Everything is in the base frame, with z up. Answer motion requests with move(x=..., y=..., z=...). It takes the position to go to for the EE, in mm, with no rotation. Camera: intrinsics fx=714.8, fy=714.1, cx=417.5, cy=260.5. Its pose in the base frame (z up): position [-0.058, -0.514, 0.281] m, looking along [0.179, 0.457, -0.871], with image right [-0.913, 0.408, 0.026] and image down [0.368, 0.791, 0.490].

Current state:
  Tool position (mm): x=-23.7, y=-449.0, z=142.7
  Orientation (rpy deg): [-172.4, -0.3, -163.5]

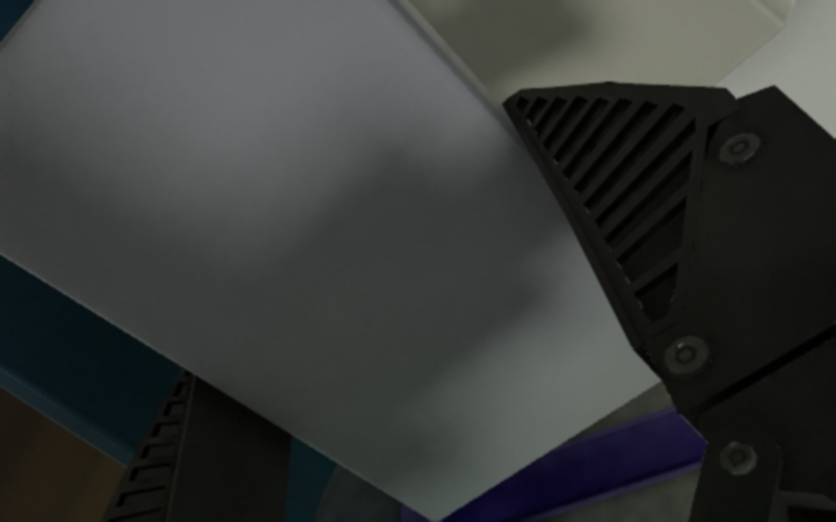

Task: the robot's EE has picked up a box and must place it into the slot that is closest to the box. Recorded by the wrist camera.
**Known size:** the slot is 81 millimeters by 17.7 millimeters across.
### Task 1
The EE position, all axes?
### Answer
x=-23.7, y=-449.0, z=142.7

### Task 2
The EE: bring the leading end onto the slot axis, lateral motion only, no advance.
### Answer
move(x=-23.2, y=-449.0, z=142.8)
